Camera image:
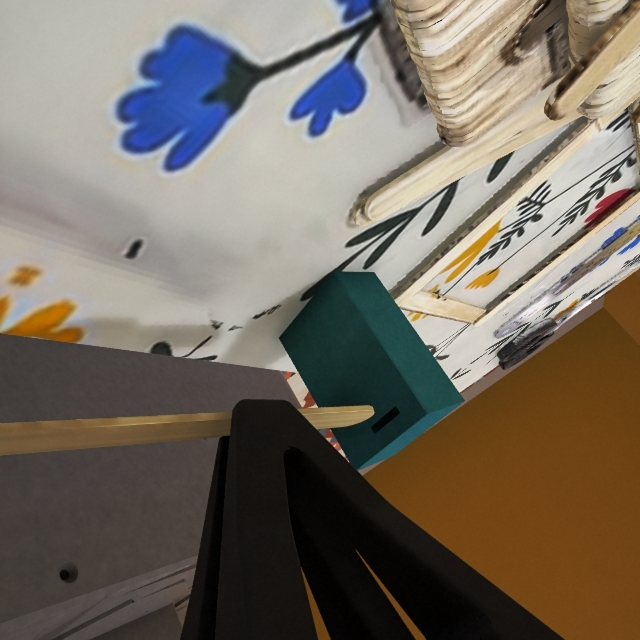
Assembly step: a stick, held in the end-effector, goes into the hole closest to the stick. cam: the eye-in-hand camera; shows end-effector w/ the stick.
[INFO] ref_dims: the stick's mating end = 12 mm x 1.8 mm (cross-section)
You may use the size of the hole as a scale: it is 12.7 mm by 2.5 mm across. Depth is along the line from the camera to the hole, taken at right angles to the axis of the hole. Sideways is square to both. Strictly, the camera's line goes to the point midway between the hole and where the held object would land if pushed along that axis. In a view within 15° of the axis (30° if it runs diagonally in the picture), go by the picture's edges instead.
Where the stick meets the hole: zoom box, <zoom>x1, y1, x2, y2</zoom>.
<zoom>330, 350, 450, 470</zoom>
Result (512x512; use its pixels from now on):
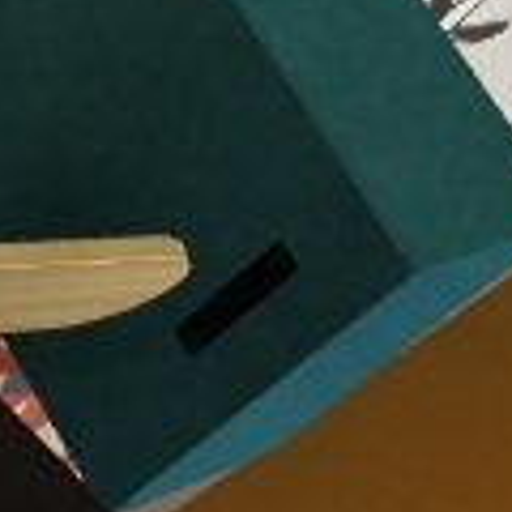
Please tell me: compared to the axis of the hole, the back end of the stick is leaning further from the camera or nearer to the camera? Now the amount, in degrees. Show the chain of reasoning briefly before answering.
Leading end at [163, 279]
10 mm back along its center line: [54, 286]
If it were straight, that would be at [67, 308]
The difference has a component of 7.2 px further from the camera
At about 11.32 px/mm, that's 7.2 / 11.32 = 0.6 mm
Its back end leans asin(0.6 / 10) = 3° that way, so its leading end points nearer to the camera
=> Further, 3°
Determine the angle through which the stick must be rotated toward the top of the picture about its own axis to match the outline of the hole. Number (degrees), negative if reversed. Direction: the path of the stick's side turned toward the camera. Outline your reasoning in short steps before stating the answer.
Across its leading end, its midline runs from [159, 266] to [167, 291]
Matched to the hole, that would run from [157, 267] to [168, 290]
So it's rolled about 8° toward the bottom of the picture
=> 8
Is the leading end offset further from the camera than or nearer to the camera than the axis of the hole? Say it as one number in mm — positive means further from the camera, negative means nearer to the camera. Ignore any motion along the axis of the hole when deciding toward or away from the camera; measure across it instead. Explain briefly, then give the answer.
Leading end at [163, 279], hole at [234, 300]
Gap along the axis ≈ 9.9 mm
Pushed straight in, it lands at [250, 252]
Its miss has a component of 29.9 px nearer to the camera
Scale that way ≈ 11.02 px/mm
Offset = 29.9 / 11.02 = 2.7 mm
=> -2.7
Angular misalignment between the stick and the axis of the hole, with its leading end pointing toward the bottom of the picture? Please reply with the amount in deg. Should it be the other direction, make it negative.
9
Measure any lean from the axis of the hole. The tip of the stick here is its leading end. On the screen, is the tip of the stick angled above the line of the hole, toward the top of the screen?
No
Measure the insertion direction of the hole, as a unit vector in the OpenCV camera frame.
[0.69, -0.06, 0.72]
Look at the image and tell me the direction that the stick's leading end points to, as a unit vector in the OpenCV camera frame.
[0.77, 0.07, 0.64]
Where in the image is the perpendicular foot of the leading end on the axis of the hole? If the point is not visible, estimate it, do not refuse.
[147, 328]
